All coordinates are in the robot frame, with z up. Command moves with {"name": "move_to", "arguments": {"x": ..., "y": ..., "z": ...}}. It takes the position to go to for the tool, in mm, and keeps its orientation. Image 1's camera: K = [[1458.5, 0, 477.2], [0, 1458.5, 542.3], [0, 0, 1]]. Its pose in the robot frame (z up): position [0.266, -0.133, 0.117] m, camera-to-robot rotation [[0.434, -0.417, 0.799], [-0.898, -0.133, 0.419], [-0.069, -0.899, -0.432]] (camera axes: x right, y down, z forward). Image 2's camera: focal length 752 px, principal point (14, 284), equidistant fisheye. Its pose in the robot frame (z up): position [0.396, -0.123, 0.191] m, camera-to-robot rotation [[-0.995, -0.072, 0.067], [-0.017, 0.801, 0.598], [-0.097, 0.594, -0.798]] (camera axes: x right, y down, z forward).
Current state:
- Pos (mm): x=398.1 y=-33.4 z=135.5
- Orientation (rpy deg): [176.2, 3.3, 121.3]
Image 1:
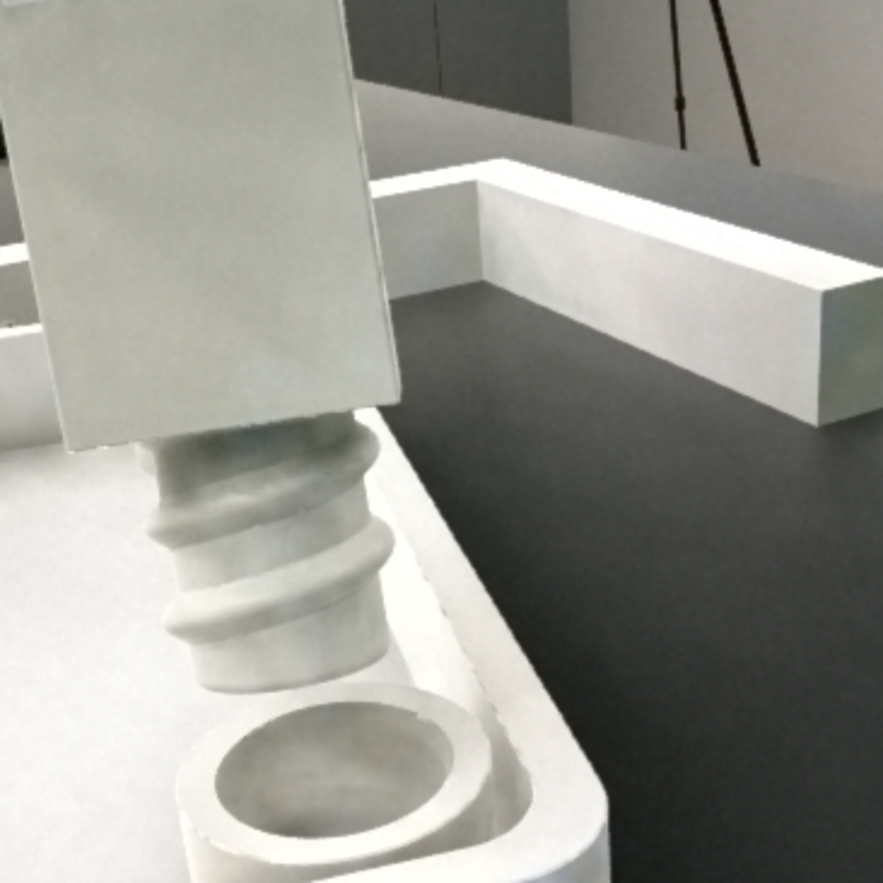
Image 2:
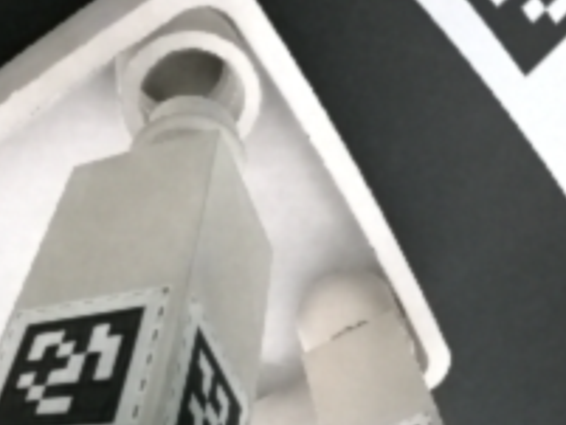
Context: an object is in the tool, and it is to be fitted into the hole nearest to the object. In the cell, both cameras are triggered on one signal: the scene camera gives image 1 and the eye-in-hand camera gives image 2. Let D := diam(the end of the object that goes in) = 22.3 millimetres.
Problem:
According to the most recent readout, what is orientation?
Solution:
[176.2, 3.3, 121.3]
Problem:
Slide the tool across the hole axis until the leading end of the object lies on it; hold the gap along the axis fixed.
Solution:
{"name": "move_to", "arguments": {"x": 397.7, "y": -36.9, "z": 135.5}}
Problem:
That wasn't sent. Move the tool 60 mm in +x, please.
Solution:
{"name": "move_to", "arguments": {"x": 458.1, "y": -33.4, "z": 135.5}}
